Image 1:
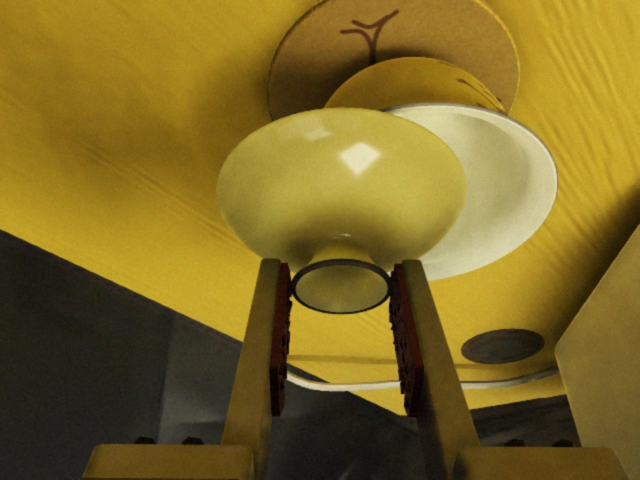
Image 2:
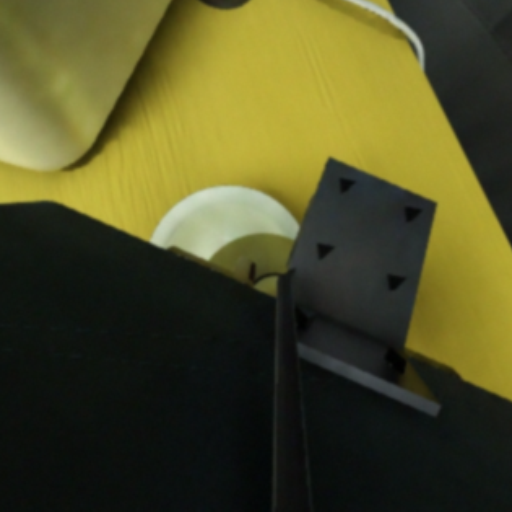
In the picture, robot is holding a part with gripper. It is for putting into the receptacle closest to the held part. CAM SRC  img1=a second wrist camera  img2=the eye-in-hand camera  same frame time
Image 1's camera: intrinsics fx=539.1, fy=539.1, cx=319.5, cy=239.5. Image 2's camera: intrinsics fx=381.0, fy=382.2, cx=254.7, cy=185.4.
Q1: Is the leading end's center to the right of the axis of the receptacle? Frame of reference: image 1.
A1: no
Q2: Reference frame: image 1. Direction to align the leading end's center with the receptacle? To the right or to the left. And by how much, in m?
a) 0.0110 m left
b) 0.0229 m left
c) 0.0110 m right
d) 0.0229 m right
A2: d
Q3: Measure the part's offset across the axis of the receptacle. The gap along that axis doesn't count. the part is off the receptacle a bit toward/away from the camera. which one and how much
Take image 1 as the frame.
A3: toward, 16.2 mm
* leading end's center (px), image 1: (340, 202)
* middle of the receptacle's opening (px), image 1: (413, 211)
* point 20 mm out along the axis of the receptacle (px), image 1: (420, 261)
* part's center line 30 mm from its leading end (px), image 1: (341, 287)
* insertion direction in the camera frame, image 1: [0.01, -0.81, 0.59]
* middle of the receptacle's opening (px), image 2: (230, 264)
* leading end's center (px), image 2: (265, 306)
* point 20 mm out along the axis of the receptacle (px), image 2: (232, 260)
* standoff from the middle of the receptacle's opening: 0.0073 m
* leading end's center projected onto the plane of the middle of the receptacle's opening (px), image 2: (263, 306)
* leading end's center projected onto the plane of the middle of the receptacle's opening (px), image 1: (340, 184)
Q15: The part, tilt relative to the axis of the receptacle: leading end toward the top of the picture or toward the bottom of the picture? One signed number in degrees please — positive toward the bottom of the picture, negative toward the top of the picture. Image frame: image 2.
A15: 0
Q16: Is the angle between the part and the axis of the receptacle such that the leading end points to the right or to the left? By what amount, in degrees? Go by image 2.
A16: 0 degrees
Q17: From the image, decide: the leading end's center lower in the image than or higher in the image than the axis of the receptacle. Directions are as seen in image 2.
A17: lower
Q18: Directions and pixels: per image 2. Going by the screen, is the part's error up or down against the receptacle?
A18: The error is down on the screen.
